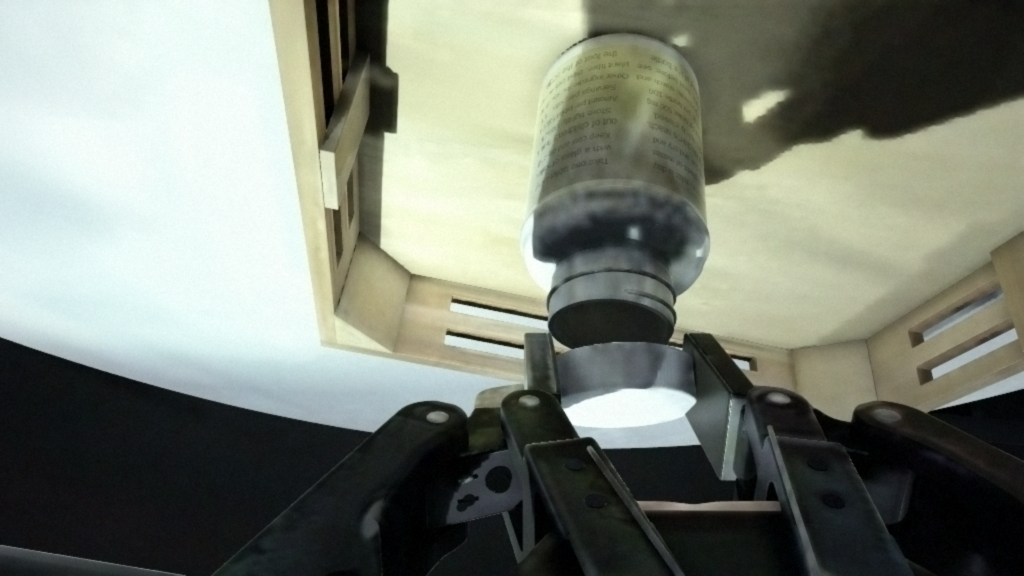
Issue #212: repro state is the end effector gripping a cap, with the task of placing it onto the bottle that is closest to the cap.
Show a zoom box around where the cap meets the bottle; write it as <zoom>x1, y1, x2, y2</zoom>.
<zoom>480, 220, 780, 520</zoom>
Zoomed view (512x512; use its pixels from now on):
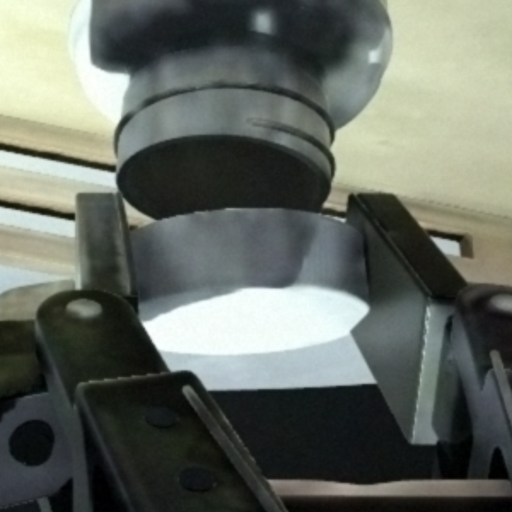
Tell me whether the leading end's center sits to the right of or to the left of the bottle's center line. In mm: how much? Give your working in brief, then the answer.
Leading end at [233, 253], bottle at [221, 188]
Gap along the axis ≈ 11.6 mm
Pushed straight on, it lands at [235, 188]
Its miss has a component of 14.2 px to the right
Scale that way ≈ 6.21 px/mm
Offset = 14.2 / 6.21 = 2.3 mm
Answer: Right, 2.3 mm
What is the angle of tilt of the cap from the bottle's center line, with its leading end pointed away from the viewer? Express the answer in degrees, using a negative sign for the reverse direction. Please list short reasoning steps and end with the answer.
If it were straight, the cap would be seen about 65° from end-on
It's seen about 72° from end-on
Its tail end leans 72 - 65 = 7° away from the viewer, so its leading end points toward the viewer
Answer: -7
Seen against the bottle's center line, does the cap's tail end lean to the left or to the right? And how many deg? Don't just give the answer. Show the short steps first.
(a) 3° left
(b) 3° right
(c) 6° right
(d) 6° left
Leading end at [233, 253]
10 mm back along its center line: [238, 315]
If it were straight, that would be at [232, 313]
The difference has a component of 6.8 px to the right
At about 6.64 px/mm, that's 6.8 / 6.64 = 1.0 mm
Its tail end leans asin(1.0 / 10) = 6° that way, so its leading end points to the left
Answer: c
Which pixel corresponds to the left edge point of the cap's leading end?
[107, 259]
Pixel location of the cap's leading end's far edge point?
[230, 290]
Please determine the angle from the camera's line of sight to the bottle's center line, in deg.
62°
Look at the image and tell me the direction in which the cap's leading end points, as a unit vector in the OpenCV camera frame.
[0.00, -0.90, 0.44]
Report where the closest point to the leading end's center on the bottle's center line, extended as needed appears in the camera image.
[219, 252]
